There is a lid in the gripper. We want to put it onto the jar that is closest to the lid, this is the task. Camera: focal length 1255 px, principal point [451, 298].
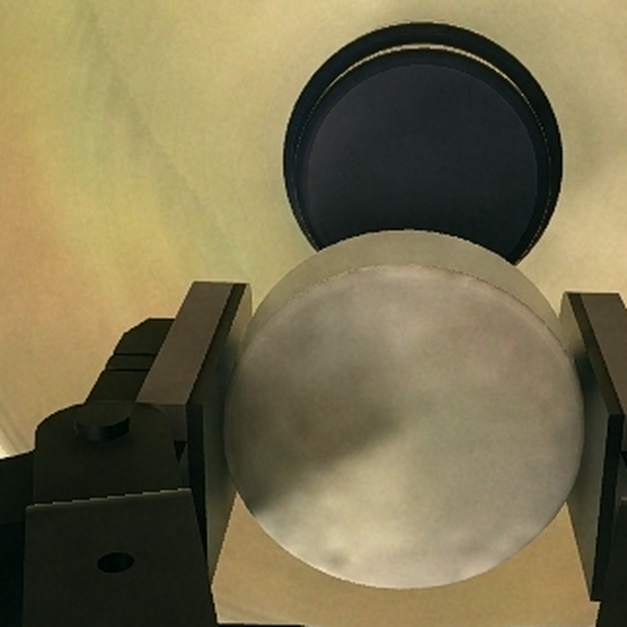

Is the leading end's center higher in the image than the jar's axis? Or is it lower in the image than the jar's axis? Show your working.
Leading end at [405, 388], jar at [423, 181]
Gap along the axis ≈ 23.4 mm
Pushed straight on, it lands at [408, 332]
Its miss has a component of 151.2 px down in the image
Scale that way ≈ 7.24 px/mm
Offset = 151.2 / 7.24 = 20.9 mm
So: lower
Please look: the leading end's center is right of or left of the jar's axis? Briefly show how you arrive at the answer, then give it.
Leading end at [405, 388], jar at [423, 181]
Gap along the axis ≈ 23.4 mm
Pushed straight on, it lands at [408, 332]
Its miss has a component of 16.3 px left
Scale that way ≈ 7.43 px/mm
Offset = 16.3 / 7.43 = 2.2 mm
So: left
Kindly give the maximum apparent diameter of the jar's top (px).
257
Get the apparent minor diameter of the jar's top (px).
248
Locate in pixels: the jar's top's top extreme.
[422, 49]
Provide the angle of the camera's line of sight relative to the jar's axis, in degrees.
10
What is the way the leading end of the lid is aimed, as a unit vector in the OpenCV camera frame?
[-0.03, -0.37, 0.93]
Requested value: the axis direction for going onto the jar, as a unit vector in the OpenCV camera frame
[-0.02, -0.26, 0.97]
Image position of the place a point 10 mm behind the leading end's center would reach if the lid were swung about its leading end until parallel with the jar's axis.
[404, 417]
